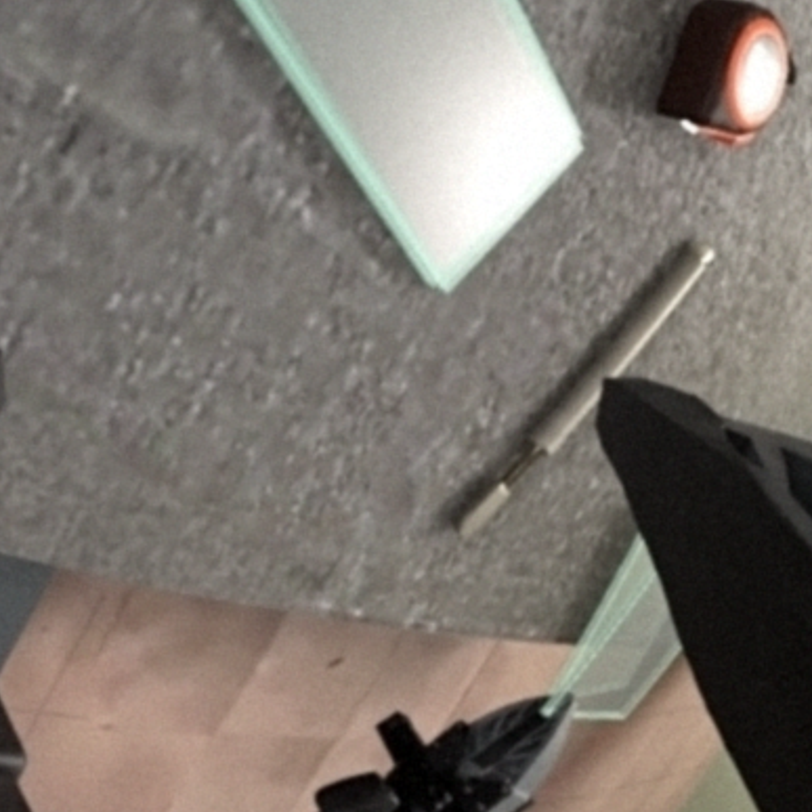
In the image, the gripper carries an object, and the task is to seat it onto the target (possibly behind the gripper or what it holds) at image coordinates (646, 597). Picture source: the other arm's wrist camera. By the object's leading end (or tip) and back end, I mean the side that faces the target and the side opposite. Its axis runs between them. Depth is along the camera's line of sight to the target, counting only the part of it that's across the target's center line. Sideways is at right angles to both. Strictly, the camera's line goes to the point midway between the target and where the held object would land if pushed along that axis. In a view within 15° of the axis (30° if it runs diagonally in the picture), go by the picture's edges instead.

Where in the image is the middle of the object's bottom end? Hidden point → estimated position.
(654, 622)
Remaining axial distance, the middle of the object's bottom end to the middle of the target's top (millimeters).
17.6 mm
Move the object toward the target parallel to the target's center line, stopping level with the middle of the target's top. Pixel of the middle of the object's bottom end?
(633, 608)
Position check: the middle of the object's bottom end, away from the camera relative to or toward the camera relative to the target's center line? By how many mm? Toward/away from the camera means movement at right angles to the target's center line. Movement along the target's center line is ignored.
Hard to tell from this view: somewhere between 10.0 mm toward and 4.0 mm away. A closer look or another angle would help.
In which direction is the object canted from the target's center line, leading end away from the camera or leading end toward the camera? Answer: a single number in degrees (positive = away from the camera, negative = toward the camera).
5
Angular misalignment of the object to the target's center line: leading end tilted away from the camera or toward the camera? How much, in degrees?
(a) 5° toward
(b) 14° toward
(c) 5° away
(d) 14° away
c
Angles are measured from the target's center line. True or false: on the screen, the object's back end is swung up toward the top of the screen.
False
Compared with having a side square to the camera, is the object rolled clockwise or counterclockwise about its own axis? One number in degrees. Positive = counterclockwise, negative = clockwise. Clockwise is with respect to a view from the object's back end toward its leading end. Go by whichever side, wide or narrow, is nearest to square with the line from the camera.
19
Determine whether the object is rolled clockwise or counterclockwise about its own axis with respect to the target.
clockwise
